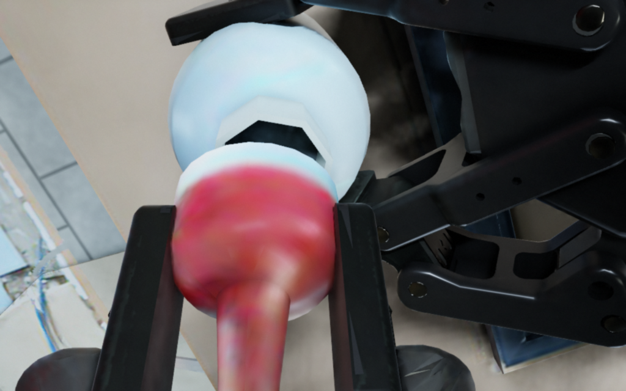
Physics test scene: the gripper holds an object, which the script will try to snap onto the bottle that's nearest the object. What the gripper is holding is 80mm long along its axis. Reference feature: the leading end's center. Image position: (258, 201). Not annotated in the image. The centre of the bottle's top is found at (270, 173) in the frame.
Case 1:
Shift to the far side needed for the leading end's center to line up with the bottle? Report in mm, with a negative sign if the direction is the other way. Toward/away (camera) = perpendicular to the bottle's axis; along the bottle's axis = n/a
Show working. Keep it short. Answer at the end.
Leading end at (258, 201), bottle at (270, 173)
Gap along the axis ≈ 7.8 mm
Pushed straight on, it lands at (258, 186)
Its miss has a component of 12.6 px to the far side
Scale that way ≈ 4.54 px/mm
Offset = 12.6 / 4.54 = 2.8 mm
=> -2.8
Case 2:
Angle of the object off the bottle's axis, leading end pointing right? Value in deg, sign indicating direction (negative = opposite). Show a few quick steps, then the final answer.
Leading end at (258, 201)
30 mm back along its center line: (252, 338)
If it were straight, that would be at (254, 283)
The difference has a component of 2.6 px left
At about 6.61 px/mm, that's 2.6 / 6.61 = 0.4 mm
Its rear end leans asin(0.4 / 30) = 1° that way, so its leading end points right
=> 1
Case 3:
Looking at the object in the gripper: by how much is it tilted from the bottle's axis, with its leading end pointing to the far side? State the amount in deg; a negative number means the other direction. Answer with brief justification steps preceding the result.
Leading end at (258, 201)
30 mm back along its center line: (252, 338)
If it were straight, that would be at (254, 283)
The difference has a component of 63.6 px to the far side
At about 5.54 px/mm, that's 63.6 / 5.54 = 11.5 mm
Its rear end leans asin(11.5 / 30) = 23° that way, so its leading end points to the near side
=> -23
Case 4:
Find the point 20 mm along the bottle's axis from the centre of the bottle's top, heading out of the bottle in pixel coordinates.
(271, 215)
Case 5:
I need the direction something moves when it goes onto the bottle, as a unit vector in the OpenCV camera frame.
[-0.07, -0.39, 0.92]
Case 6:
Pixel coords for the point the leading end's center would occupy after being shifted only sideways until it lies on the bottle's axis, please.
(271, 188)
